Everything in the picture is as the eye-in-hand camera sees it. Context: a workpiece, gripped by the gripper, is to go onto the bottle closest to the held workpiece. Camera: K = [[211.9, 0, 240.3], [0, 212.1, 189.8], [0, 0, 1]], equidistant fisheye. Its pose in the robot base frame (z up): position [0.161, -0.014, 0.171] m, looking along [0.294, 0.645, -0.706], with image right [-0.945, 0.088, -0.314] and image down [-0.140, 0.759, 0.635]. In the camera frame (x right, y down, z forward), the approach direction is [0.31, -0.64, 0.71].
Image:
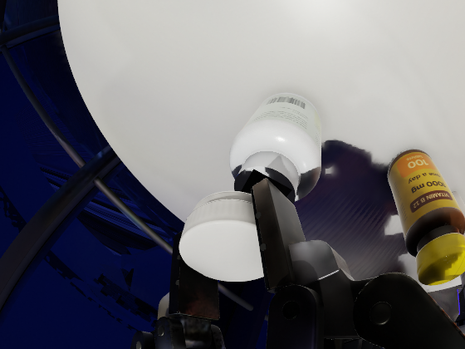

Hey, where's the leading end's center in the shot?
(233, 224)
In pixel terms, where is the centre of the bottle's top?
(263, 193)
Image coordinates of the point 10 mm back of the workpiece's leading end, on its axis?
(232, 243)
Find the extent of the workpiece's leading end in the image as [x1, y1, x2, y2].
[191, 191, 276, 250]
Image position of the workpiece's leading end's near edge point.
(243, 192)
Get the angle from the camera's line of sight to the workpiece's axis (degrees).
47
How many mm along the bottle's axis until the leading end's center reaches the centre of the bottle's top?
25.2 mm
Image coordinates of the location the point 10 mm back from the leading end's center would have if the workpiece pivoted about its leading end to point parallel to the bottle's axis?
(225, 243)
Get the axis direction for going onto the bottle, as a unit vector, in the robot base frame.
[0.00, 0.00, -1.00]
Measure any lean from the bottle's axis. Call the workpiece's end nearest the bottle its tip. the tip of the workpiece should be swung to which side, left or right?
right
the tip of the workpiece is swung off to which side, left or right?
left
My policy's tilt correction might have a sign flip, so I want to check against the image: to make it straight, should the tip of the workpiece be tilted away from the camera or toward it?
The tip should be tilted toward the camera.
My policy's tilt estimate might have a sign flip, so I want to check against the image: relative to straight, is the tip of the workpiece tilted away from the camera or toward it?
The tip is tilted away from the camera.
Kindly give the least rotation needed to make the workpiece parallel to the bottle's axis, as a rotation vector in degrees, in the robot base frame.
[-3, 17, 0]
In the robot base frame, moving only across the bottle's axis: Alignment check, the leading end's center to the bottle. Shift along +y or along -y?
+y
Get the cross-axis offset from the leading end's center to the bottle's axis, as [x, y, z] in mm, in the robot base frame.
[-7.0, 2.4, 0.0]
